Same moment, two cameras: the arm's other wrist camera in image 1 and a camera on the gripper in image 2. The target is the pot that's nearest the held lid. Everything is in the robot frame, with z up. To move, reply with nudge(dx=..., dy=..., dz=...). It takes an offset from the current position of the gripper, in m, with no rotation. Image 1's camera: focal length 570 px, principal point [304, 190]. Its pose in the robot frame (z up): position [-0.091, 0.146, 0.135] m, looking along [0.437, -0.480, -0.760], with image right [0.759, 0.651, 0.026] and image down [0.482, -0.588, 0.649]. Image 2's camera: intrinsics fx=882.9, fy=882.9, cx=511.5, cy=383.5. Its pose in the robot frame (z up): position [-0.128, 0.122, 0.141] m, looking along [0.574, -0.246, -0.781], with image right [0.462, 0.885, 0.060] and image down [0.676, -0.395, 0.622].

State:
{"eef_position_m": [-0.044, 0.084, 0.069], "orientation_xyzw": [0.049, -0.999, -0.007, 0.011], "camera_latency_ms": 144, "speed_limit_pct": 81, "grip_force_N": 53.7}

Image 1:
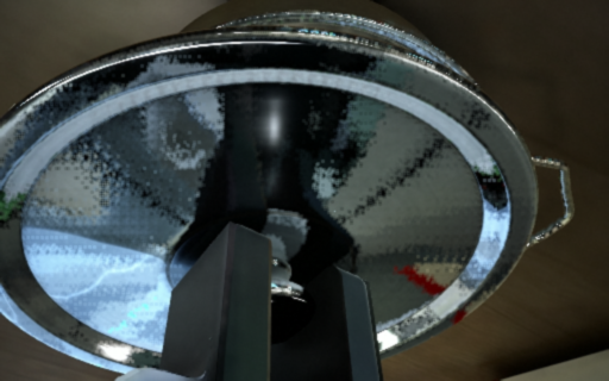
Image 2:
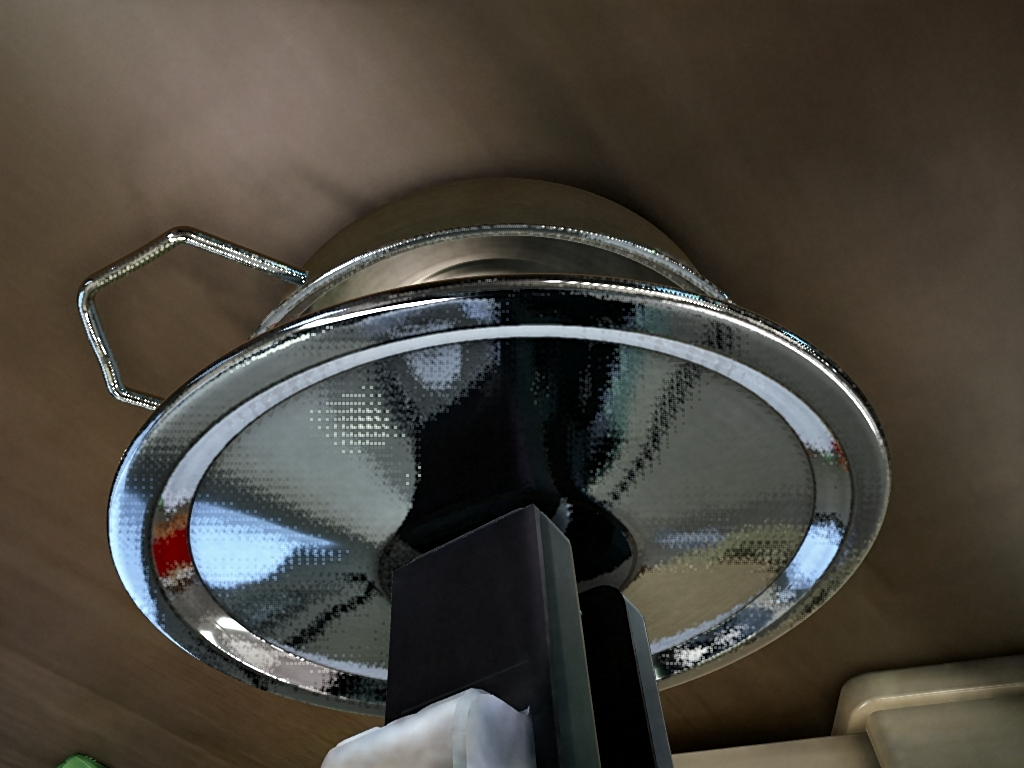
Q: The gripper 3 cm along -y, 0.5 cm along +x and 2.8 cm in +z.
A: nudge(dx=0.005, dy=-0.030, dz=0.028)

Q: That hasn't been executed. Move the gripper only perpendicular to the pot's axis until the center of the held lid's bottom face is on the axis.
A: nudge(dx=0.017, dy=-0.007, dz=0.000)
